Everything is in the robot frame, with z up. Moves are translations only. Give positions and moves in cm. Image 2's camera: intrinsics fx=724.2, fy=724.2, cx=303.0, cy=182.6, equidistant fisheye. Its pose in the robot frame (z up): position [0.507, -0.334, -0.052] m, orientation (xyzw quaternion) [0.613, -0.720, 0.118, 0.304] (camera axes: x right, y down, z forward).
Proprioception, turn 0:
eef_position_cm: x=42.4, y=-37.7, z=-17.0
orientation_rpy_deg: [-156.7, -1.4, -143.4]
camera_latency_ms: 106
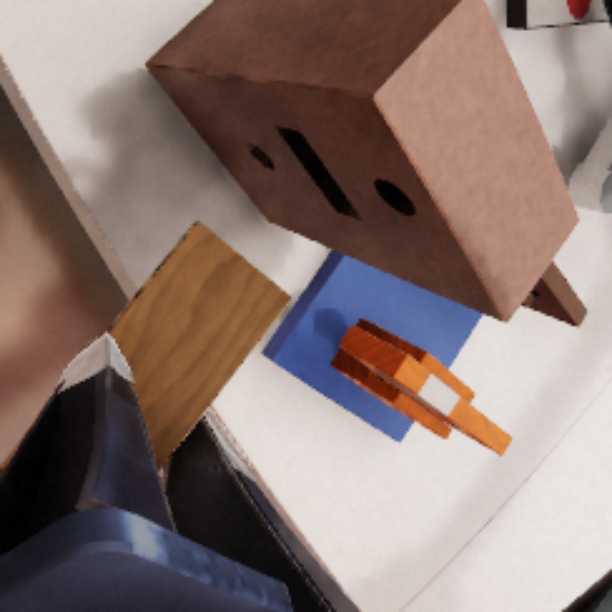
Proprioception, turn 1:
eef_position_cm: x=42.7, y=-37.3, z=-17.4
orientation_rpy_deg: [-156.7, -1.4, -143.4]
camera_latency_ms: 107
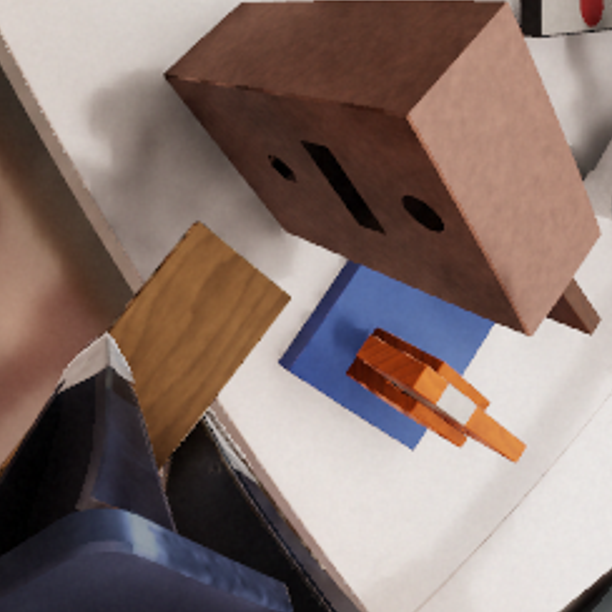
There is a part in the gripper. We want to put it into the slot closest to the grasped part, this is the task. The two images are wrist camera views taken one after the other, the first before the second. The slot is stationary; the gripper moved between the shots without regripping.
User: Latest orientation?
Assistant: [-156.7, -1.4, -143.4]
